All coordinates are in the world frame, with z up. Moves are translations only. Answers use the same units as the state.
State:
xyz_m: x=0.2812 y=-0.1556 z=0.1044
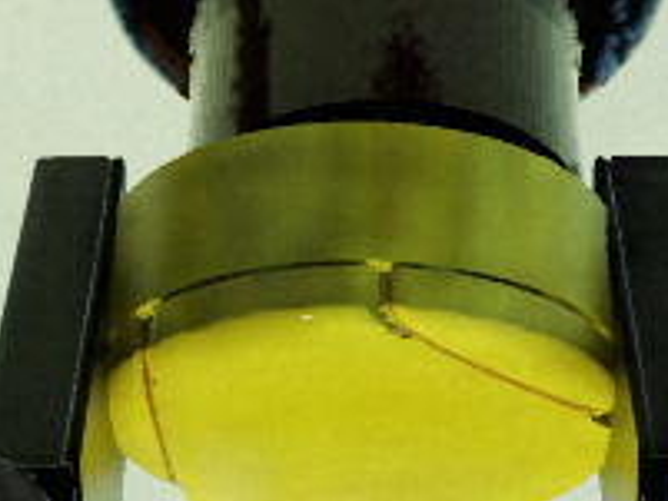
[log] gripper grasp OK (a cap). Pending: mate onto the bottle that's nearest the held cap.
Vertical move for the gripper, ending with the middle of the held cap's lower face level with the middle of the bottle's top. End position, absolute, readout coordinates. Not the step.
x=0.2812 y=-0.1556 z=0.1012
